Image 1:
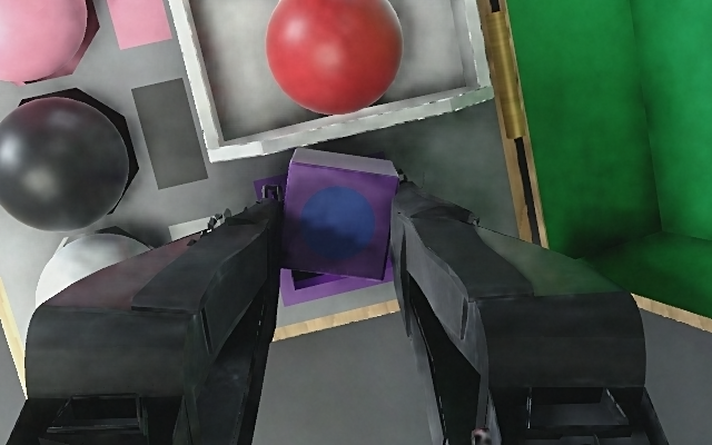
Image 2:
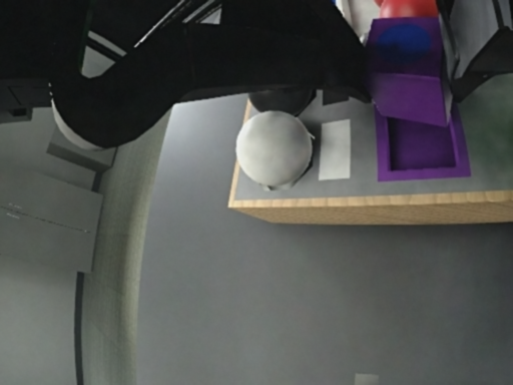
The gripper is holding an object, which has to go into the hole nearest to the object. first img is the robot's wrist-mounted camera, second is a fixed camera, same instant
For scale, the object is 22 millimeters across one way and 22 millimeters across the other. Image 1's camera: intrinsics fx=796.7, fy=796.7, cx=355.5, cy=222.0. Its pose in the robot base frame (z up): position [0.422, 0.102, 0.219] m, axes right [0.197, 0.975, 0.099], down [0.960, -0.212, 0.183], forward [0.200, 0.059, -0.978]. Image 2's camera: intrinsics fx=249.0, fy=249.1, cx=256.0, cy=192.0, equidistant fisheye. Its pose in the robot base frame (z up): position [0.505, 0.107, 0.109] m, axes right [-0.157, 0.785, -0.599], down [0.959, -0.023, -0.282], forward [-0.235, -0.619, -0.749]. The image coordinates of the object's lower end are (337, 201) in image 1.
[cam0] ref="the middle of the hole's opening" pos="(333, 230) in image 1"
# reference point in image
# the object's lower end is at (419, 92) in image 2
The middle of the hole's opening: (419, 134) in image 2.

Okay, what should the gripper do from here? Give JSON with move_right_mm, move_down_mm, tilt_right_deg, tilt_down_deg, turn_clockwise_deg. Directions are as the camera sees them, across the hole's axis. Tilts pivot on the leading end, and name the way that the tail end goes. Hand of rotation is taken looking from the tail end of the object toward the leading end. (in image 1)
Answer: {"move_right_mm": -0.3, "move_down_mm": 8.9, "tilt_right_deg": 5, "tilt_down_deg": -2, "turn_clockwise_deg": -20}
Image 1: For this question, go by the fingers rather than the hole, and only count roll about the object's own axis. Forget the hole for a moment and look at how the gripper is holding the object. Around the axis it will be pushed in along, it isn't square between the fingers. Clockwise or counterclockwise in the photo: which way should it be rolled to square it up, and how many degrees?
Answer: counterclockwise, 10 degrees
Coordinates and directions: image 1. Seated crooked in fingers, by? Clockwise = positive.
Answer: +10°
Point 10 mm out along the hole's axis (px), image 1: (336, 238)
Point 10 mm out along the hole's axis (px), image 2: (417, 118)
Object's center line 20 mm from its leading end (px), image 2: (404, 48)
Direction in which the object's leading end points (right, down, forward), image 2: [0.67, 0.26, 0.70]
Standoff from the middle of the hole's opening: 11.7 mm
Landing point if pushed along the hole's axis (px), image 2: (422, 112)
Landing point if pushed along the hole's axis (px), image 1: (334, 193)
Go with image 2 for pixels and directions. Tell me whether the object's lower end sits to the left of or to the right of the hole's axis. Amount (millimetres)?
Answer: Right, 1.8 mm
